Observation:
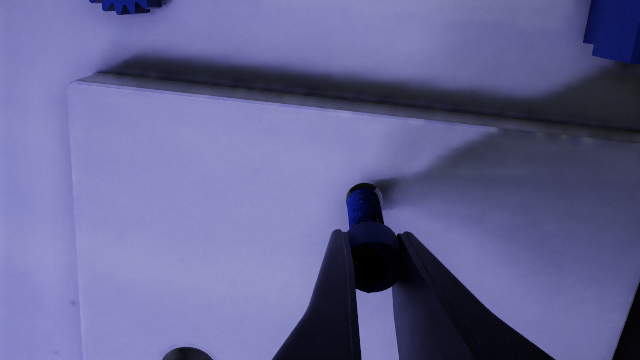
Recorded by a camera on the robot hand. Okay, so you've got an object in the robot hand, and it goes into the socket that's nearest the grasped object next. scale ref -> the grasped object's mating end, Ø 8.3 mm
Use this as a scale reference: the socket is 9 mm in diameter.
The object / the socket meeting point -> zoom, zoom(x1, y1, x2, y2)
zoom(300, 140, 420, 260)
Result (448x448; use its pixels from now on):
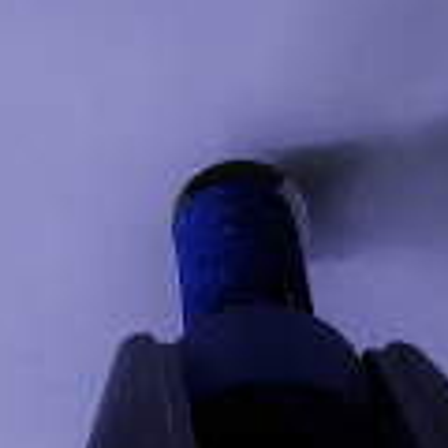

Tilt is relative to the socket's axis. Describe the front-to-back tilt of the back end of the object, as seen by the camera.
Leaning away from the camera

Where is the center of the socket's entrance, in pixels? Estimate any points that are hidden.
(240, 223)

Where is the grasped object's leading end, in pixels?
(235, 229)

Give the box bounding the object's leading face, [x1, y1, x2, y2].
[174, 175, 296, 283]

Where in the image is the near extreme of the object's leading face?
(228, 175)

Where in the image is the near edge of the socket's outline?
(232, 161)

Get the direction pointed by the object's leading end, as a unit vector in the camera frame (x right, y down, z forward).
[0.02, -0.44, 0.90]

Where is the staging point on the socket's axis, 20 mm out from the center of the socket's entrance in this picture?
(256, 350)

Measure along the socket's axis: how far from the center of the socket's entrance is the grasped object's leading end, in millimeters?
1 mm

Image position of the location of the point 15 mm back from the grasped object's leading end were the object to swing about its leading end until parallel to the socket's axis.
(246, 322)

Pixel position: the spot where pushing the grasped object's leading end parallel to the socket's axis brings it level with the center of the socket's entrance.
(234, 222)

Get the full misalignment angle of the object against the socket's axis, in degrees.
7
